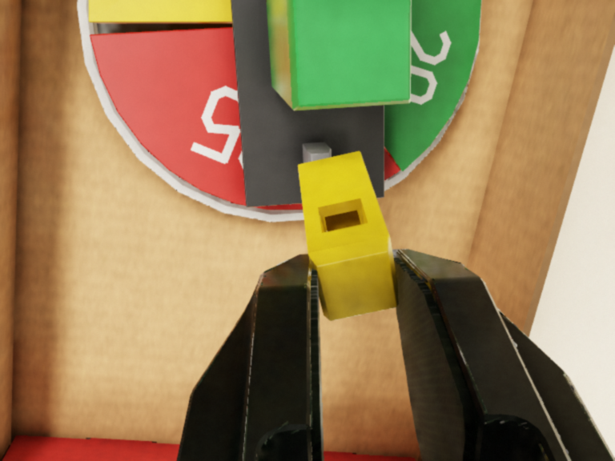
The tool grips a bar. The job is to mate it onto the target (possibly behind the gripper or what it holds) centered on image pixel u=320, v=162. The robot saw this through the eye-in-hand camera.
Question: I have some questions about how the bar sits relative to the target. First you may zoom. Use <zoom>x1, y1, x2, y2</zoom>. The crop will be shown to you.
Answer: <zoom>250, 120, 390, 260</zoom>
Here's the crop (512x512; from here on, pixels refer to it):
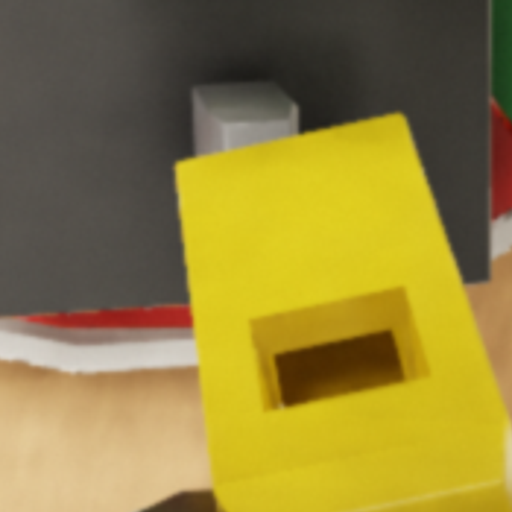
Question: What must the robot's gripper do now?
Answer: Swing the bar's rear end 3.3° to the right and 13.2° toward the top of the picture, pivoting on its leading end. Twist it 10.9° clockwise, as seen from its rear end. Then guide it straight on.
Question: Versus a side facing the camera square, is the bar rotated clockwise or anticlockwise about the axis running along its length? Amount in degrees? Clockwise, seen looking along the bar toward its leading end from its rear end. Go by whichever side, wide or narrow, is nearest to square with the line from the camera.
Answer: 0.8° clockwise
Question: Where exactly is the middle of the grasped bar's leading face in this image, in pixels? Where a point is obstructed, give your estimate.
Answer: x=309, y=237
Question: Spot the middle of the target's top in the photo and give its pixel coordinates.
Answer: x=258, y=155
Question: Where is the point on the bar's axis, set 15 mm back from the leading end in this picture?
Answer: x=337, y=358
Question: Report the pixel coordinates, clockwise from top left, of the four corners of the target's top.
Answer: x=216, y=118, x=297, y=113, x=299, y=193, x=219, y=198
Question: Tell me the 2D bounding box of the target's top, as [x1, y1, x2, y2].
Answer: [216, 113, 299, 198]
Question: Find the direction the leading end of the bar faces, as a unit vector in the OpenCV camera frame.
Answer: [-0.06, -0.51, 0.86]
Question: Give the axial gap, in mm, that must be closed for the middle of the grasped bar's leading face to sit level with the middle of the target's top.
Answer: Unclear from nearly end-on: roughly 11 to 28 mm. A look from the side would settle it.
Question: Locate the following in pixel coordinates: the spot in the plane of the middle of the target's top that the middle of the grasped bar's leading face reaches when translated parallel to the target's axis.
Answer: x=255, y=162
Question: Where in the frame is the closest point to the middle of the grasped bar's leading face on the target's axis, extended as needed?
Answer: x=313, y=230
